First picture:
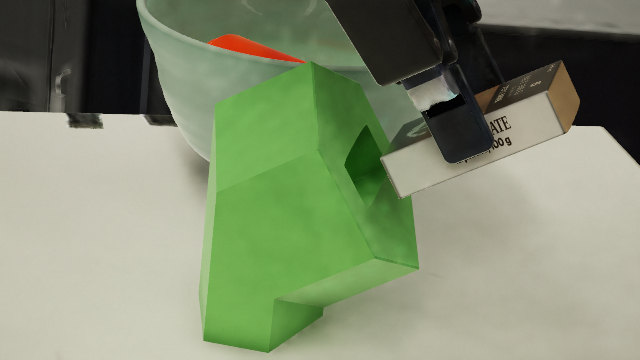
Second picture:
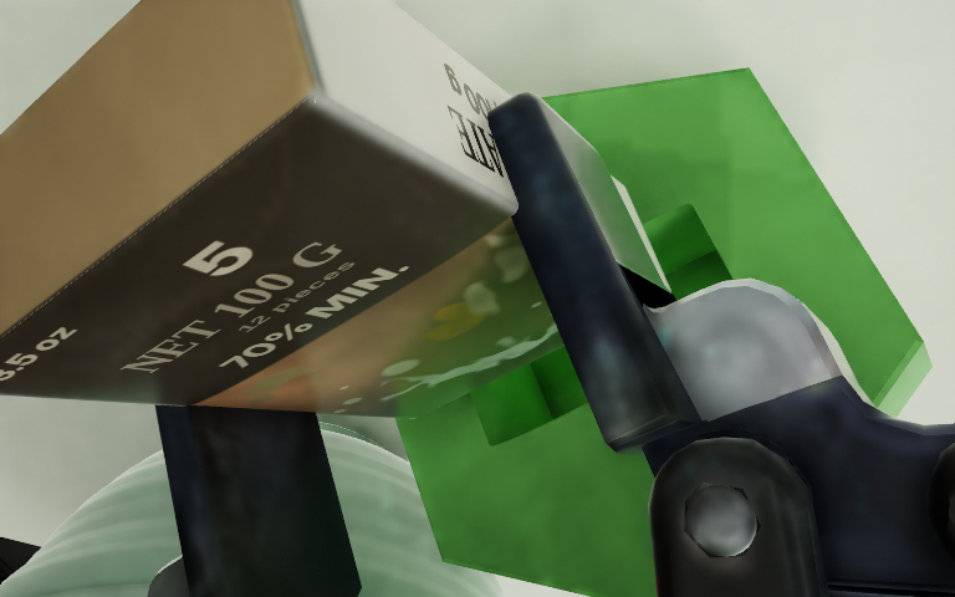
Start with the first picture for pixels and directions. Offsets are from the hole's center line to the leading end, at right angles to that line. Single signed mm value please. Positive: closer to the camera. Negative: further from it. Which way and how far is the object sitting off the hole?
-6
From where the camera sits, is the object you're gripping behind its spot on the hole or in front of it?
Behind
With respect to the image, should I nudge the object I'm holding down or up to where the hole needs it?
up
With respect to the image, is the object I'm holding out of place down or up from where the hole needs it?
down
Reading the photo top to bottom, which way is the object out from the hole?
Toward the bottom
